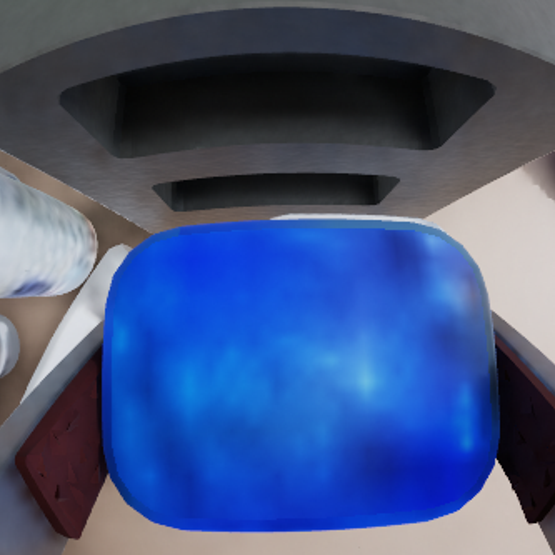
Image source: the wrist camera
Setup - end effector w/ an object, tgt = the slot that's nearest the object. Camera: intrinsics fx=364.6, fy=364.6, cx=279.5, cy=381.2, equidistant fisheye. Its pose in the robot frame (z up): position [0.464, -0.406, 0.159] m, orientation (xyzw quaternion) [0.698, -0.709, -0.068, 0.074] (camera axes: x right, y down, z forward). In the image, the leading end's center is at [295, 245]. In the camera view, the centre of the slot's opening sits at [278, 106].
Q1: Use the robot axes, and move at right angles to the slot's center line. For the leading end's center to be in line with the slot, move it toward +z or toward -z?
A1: +z

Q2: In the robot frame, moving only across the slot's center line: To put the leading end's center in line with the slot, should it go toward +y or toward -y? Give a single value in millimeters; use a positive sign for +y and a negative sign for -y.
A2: +3

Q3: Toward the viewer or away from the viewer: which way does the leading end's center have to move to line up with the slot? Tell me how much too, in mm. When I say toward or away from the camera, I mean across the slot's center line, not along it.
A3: 13 mm toward

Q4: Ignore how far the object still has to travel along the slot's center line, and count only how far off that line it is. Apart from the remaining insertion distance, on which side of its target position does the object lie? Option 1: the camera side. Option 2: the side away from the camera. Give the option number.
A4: 2

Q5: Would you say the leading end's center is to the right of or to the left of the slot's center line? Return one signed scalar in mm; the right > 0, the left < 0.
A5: +2

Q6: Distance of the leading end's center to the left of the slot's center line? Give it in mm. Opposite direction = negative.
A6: -2

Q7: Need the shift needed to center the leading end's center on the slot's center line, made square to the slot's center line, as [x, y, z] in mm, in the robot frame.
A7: [-0.1, 2.6, 13.4]

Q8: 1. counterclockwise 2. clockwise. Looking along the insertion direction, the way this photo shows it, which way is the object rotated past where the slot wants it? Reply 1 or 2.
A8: 1

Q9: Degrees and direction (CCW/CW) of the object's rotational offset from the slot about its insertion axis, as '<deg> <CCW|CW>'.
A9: 2 CCW

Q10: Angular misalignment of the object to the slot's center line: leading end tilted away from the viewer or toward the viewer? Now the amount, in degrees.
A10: 14° away

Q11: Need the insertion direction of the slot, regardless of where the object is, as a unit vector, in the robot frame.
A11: [1.00, 0.02, 0.00]
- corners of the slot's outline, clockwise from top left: [45, 96], [509, 87], [434, 152], [119, 161]
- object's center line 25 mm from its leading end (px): [300, 375]
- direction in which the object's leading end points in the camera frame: [-0.03, -1.00, 0.04]
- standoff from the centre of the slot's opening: 23 mm
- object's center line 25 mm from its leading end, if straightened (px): [300, 373]
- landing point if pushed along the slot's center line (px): [290, 139]
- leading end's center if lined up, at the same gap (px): [283, 231]
